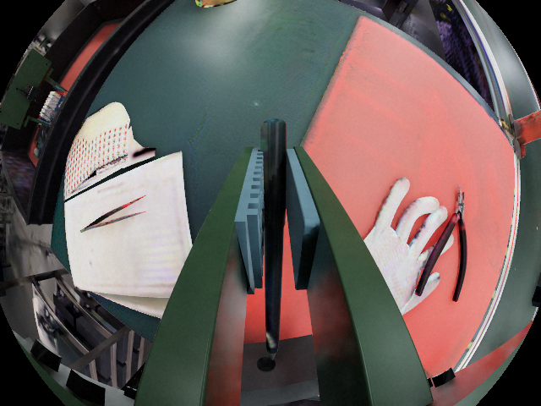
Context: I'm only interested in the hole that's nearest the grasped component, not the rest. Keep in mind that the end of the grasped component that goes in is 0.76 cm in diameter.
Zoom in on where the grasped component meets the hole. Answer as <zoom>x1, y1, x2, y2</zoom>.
<zoom>210, 306, 310, 406</zoom>
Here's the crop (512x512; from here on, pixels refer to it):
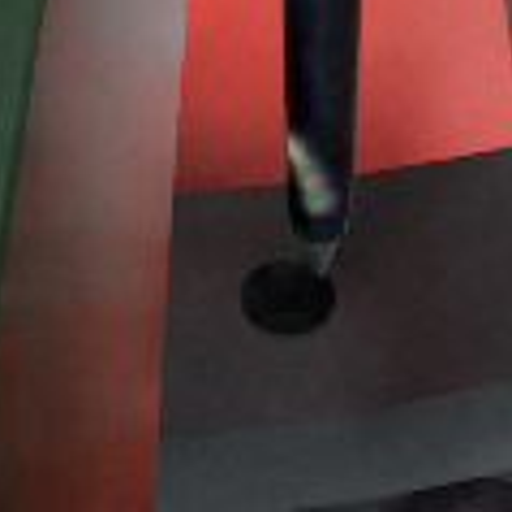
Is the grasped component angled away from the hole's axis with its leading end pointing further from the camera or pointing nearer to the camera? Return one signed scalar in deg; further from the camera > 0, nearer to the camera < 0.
1
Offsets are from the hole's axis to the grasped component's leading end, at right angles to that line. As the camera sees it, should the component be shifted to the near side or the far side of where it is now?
the near side
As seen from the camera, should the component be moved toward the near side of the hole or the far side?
near
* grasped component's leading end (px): (318, 272)
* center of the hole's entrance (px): (287, 297)
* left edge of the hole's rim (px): (238, 296)
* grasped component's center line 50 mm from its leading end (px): (321, 37)
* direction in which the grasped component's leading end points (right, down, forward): [0.00, 0.97, 0.26]
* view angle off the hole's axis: 29°
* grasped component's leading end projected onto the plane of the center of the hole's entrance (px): (318, 282)
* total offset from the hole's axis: 4.9 mm
